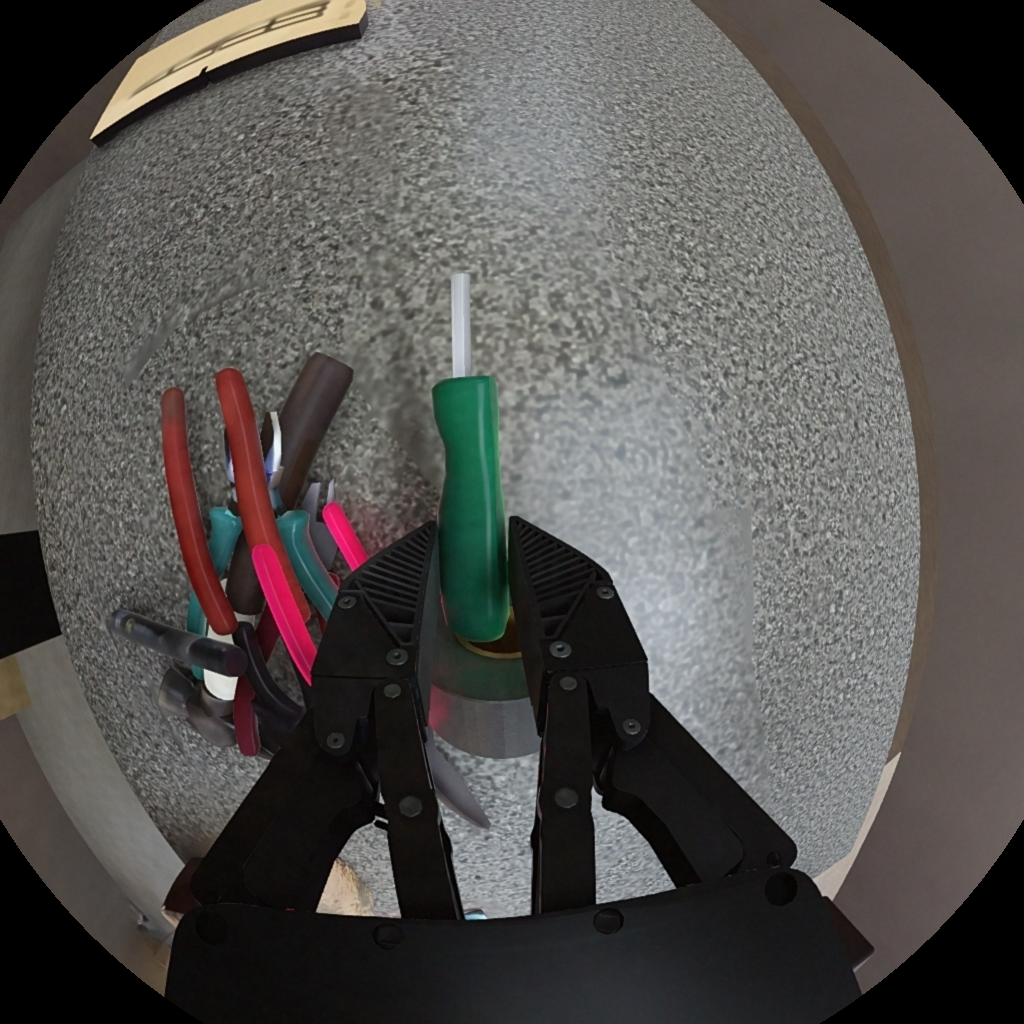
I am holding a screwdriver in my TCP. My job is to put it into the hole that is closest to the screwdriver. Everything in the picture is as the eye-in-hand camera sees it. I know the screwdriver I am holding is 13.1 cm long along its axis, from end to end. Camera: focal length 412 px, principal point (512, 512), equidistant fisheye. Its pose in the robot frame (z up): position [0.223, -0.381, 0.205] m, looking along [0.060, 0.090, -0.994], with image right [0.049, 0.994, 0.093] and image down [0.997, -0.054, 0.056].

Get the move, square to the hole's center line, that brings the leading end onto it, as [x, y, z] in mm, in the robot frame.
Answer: [-1.7, 7.1, -3.9]
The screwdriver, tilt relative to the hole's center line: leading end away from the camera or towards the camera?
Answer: Towards
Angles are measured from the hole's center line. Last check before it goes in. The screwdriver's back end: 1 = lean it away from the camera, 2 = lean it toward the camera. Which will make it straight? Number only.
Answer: 2
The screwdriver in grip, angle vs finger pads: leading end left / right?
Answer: Right
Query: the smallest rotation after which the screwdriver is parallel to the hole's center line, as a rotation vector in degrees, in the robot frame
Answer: [0, 12, 0]
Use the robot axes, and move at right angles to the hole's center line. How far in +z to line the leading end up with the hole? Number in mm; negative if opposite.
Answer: -3.9
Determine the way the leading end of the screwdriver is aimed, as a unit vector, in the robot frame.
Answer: [0.98, 0.01, -0.19]
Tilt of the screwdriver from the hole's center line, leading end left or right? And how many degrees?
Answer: Right, 1 degree
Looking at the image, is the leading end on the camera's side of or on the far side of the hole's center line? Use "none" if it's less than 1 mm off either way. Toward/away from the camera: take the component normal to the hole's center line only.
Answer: Camera's side
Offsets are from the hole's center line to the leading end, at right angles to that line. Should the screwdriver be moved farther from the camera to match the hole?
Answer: Yes
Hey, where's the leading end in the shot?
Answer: (481, 635)
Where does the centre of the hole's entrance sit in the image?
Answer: (499, 630)
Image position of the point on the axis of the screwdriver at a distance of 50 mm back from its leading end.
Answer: (472, 509)
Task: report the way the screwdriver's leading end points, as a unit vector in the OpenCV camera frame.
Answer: [0.04, 0.97, 0.25]
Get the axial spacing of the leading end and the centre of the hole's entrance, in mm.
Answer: 1.8 mm
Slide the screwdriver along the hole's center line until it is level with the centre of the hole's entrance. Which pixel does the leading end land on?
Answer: (481, 638)
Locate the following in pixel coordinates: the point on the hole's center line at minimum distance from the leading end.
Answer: (499, 626)
